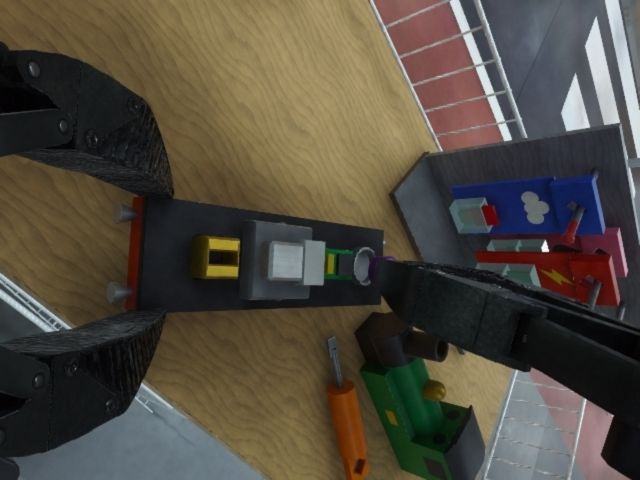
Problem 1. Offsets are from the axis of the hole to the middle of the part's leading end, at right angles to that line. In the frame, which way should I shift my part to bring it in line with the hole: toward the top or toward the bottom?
top
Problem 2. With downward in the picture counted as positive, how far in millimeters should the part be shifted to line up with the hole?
-3 mm
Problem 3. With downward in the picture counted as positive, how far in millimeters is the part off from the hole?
+3 mm
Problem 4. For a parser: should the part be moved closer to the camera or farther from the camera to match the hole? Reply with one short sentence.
It should be moved closer to the camera.
